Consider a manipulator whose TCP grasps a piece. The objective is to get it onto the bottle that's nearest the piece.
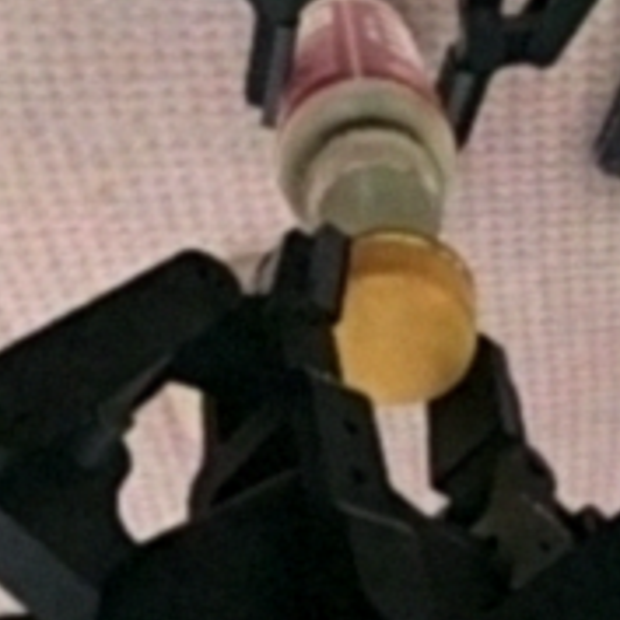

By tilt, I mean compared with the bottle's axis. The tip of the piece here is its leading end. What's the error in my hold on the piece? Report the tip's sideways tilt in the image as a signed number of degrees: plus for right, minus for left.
10°

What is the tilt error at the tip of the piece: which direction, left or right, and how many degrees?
Right, 10°

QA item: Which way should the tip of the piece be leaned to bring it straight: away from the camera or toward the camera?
The tip should be leaned 5° away from the camera.

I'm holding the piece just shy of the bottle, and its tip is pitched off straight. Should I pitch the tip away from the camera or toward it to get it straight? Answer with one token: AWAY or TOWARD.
AWAY

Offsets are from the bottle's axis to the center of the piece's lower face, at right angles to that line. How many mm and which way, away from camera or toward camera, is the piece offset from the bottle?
11 mm away from the camera.

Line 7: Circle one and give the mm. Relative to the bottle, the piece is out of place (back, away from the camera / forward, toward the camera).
Back, away from the camera, 11 mm

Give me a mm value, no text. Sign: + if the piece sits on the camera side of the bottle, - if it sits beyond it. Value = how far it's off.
-11

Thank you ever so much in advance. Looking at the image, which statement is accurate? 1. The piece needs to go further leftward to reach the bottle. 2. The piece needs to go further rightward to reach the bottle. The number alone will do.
1
